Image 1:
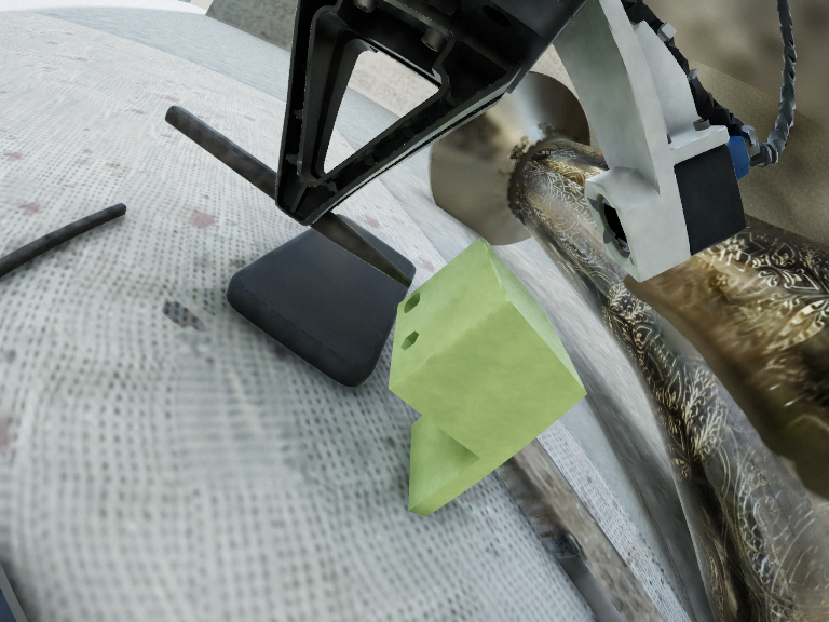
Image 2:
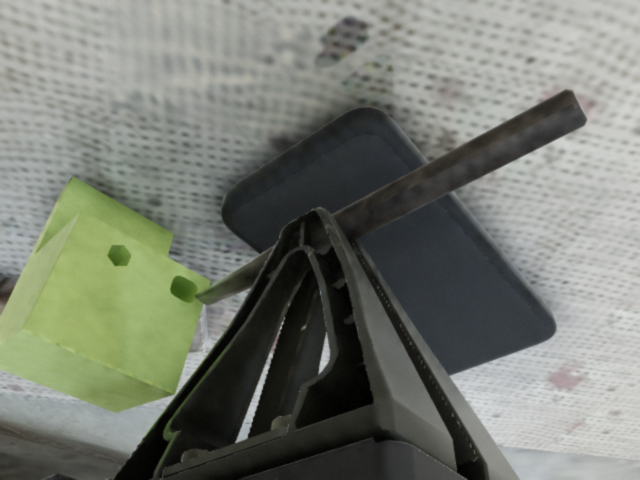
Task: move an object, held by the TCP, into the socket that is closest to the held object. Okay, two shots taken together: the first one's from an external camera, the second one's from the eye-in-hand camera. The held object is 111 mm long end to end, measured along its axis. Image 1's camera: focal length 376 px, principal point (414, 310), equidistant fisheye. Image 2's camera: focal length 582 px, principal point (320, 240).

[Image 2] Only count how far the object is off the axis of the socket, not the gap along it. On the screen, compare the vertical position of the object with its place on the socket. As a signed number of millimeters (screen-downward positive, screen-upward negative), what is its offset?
+5.3 mm
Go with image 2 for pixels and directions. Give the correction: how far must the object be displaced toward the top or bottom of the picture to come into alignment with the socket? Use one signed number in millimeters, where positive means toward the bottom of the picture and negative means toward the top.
-5.3 mm
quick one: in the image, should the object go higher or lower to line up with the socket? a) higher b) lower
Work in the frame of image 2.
a
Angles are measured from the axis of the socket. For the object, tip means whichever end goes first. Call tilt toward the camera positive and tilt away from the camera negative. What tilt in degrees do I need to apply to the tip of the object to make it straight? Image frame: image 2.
-14°
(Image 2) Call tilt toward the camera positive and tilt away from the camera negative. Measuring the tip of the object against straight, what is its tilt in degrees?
+14°
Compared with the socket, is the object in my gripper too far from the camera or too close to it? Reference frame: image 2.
It's too far from the camera.
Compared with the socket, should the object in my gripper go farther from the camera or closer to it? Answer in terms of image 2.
It should go closer to the camera.
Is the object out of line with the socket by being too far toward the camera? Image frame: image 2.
No
